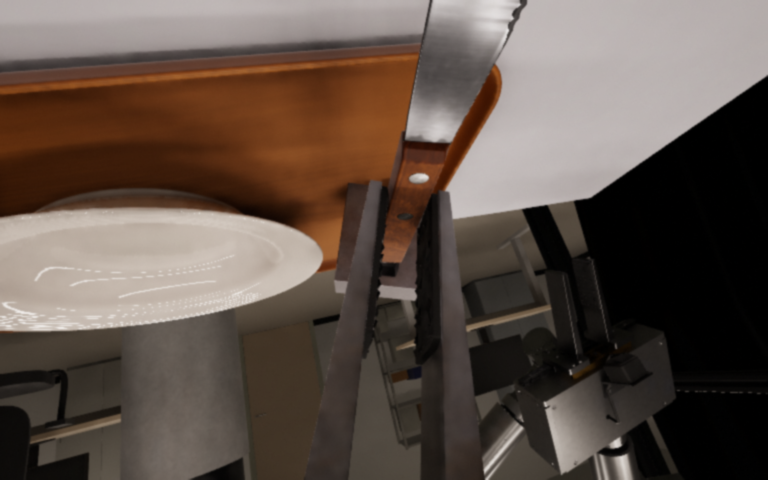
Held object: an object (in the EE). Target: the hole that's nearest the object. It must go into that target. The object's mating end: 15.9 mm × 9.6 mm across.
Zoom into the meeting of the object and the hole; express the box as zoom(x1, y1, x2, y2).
zoom(340, 190, 450, 300)
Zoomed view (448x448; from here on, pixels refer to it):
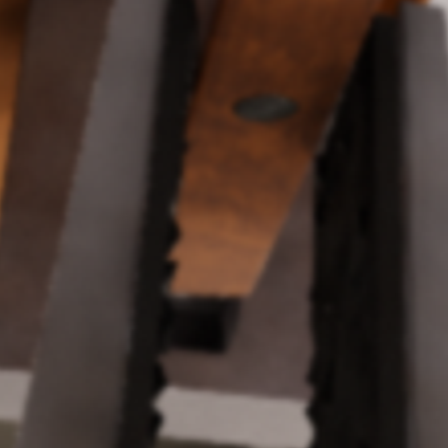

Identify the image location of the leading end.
(198,261)

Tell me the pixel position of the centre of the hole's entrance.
(178,308)

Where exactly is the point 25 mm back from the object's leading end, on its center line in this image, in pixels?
(221,195)

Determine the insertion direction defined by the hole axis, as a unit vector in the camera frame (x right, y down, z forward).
[-0.10, 0.36, 0.93]

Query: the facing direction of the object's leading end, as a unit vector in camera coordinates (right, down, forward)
[-0.09, 0.34, 0.94]

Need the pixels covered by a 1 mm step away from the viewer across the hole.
6.4

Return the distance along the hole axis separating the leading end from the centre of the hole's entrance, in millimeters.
29

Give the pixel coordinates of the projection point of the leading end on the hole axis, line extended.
(200,244)

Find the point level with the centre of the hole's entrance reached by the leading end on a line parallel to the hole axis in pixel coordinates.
(177,323)

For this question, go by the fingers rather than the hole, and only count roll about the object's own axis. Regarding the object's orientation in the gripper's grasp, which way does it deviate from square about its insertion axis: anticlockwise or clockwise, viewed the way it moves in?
Anticlockwise

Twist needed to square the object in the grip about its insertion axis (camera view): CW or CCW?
CW

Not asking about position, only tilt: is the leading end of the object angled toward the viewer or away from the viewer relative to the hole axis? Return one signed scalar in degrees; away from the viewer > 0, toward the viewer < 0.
1.7

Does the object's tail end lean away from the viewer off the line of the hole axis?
no

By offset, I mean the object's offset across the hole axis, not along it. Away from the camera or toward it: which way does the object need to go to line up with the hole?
away

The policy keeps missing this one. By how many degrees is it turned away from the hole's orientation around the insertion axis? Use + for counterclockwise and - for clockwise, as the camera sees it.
4.5°

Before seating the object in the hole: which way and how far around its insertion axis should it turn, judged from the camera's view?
clockwise 4.5°

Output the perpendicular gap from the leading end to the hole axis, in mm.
2
